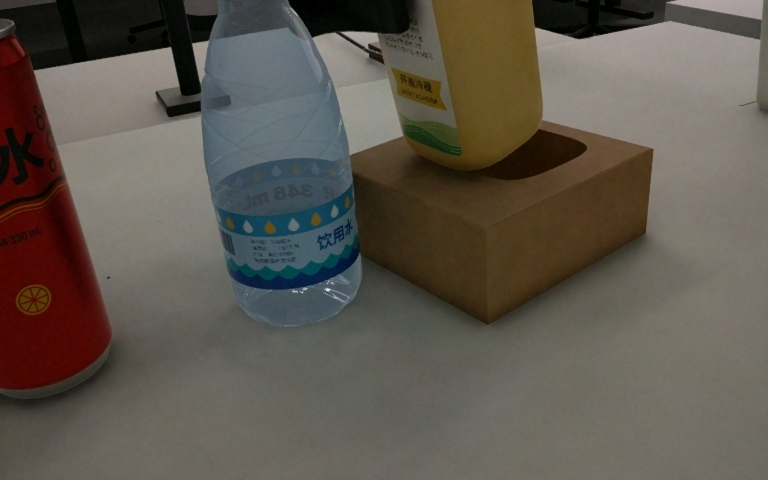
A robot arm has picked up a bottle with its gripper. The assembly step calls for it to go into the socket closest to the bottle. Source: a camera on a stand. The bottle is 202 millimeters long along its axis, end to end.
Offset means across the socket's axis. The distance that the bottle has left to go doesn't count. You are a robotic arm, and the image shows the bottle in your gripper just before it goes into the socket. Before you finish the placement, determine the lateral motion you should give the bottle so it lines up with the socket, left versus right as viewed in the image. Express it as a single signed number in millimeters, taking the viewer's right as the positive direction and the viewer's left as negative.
+18 mm

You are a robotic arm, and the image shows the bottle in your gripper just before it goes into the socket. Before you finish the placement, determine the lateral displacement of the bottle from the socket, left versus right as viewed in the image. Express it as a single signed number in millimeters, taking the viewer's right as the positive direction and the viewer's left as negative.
-18 mm

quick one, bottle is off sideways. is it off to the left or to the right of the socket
to the left

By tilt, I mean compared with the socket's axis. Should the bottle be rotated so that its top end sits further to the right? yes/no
yes

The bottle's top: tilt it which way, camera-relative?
Away from the camera.

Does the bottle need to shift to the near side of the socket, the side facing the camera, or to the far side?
far
